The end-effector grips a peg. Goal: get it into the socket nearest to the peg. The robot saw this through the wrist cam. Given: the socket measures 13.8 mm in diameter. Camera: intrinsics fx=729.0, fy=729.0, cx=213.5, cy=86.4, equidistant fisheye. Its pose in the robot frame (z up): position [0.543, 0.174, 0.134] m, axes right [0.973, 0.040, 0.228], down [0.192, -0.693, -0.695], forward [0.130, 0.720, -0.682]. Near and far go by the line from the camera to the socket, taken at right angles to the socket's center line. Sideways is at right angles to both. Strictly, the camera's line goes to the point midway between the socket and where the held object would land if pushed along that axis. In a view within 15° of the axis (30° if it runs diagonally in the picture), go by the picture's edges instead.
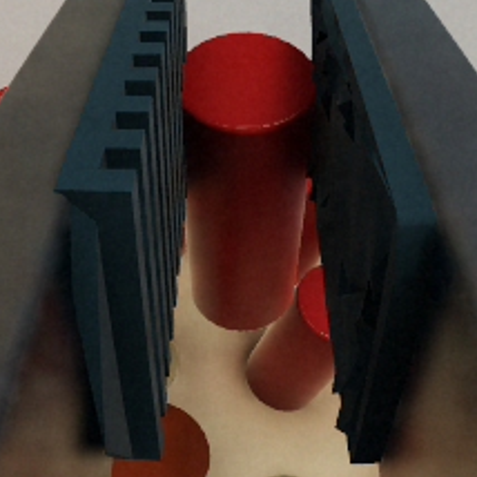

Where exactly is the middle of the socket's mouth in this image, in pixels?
(139, 357)
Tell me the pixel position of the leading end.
(242, 287)
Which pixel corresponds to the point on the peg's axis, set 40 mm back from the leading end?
(245, 78)
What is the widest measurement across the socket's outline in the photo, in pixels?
80 px
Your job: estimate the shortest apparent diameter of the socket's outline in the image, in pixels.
70 px
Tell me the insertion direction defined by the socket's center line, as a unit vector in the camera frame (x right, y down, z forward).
[-0.23, 0.70, 0.68]
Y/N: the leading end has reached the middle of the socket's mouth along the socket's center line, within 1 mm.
no
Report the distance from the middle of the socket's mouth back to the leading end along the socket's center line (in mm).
32.2 mm
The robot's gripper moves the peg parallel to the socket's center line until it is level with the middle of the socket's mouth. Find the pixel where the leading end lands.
(194, 374)
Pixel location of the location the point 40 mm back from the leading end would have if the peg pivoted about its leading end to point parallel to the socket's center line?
(345, 88)
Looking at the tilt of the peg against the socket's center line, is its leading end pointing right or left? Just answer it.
right
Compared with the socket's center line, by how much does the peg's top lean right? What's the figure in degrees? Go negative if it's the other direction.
-13.7
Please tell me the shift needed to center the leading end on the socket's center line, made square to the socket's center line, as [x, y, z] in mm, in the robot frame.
[-9.9, 1.7, 0.0]
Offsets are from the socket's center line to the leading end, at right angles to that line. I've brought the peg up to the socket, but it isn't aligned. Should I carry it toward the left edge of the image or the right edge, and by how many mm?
The left edge, 10.0 mm
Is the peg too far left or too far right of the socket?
right
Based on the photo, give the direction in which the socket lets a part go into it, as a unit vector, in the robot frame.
[0.00, 0.00, -1.00]
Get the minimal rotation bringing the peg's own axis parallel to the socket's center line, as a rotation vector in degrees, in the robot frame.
[0, 14, 0]
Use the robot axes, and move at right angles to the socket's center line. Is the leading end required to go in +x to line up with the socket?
no
